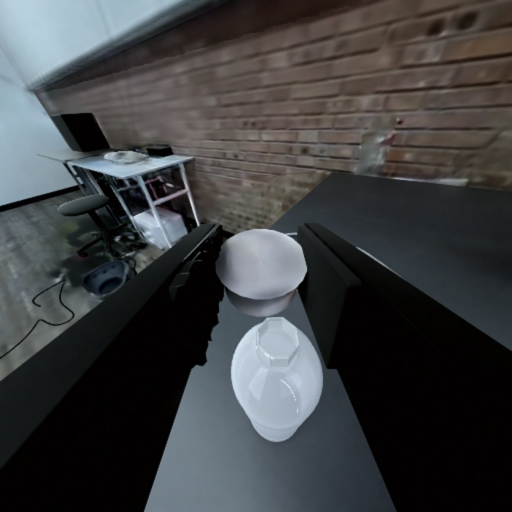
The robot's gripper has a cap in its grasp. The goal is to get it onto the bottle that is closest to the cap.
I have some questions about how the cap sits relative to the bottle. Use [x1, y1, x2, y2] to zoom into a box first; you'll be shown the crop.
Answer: [170, 240, 350, 420]
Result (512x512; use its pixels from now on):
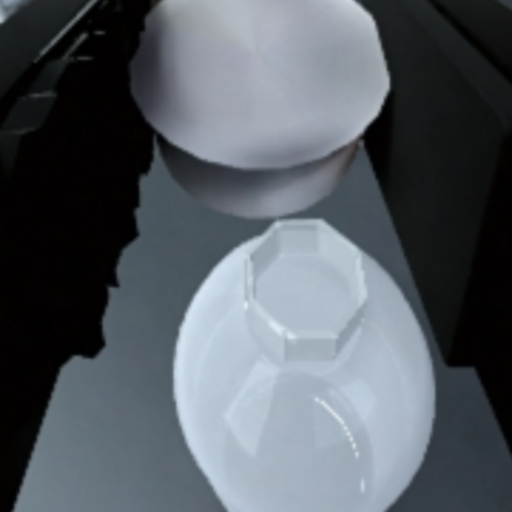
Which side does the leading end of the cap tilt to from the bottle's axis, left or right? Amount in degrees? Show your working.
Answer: Leading end at (257, 121)
10 mm back along its center line: (258, 81)
If it were straight, that would be at (254, 75)
The difference has a component of 3.9 px right
At about 6.96 px/mm, that's 3.9 / 6.96 = 0.6 mm
Its back end leans asin(0.6 / 10) = 3° that way, so its leading end points left
Final answer: 3° left
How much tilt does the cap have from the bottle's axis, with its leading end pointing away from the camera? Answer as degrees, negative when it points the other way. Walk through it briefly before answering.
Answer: If it were straight, the cap would be seen about 41° from end-on
It's seen about 34° from end-on
Its back end leans 41 - 34 = 7° closer to the camera, so its leading end points farther from the camera
Final answer: 7
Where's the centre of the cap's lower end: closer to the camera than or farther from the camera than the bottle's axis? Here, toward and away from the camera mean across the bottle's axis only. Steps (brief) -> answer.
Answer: Leading end at (257, 121), bottle at (303, 273)
Gap along the axis ≈ 44.5 mm
Pushed straight on, it lands at (266, 256)
Its miss has a component of 15.8 px farther from the camera
Scale that way ≈ 4.65 px/mm
Offset = 15.8 / 4.65 = 3.4 mm
Final answer: Farther
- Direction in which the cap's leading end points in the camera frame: [0.01, 0.67, 0.74]
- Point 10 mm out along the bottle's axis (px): (304, 249)
